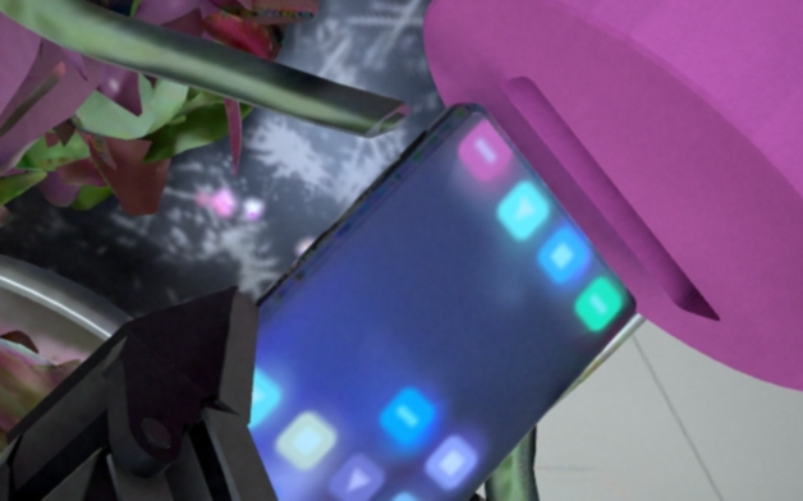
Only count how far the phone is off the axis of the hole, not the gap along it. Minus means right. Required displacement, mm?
-8.6 mm
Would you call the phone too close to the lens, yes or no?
No
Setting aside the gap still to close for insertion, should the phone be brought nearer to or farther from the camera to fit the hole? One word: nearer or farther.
nearer
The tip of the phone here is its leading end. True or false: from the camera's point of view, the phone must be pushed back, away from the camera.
False
